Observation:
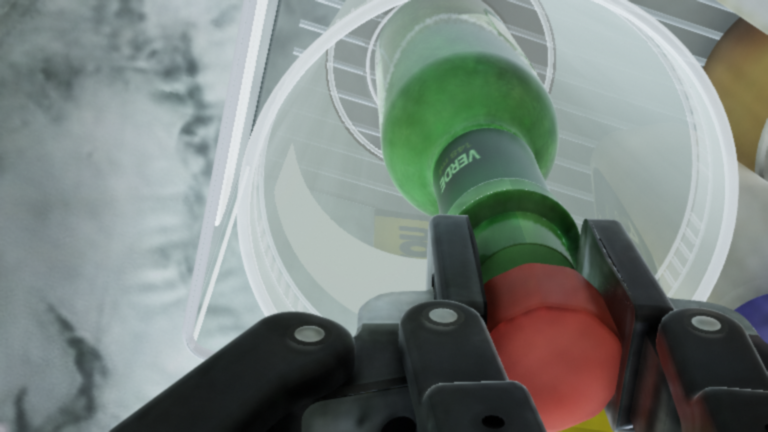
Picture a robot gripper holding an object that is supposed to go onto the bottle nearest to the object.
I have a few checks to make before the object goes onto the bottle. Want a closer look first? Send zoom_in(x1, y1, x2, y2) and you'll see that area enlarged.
zoom_in(380, 132, 680, 432)
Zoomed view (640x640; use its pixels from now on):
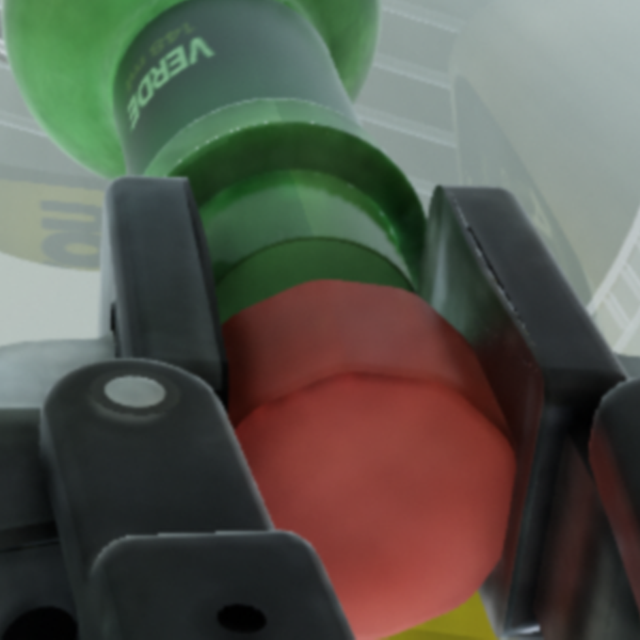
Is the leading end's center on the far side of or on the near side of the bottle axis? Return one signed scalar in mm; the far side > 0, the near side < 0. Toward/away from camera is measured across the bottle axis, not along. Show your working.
Leading end at (330, 410), bottle at (307, 343)
Gap along the axis ≈ 14.2 mm
Pushed straight on, it lands at (301, 323)
Its miss has a component of 21.0 px to the near side
Scale that way ≈ 10.1 px/mm
Offset = 21.0 / 10.1 = 2.1 mm
Final answer: -2.1
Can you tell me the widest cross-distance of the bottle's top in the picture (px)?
238 px
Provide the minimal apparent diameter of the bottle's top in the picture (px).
203 px
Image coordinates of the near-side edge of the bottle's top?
(274, 243)
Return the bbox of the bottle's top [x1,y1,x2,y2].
[190, 238, 425, 444]
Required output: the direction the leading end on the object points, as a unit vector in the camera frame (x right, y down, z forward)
[-0.01, -0.40, 0.92]
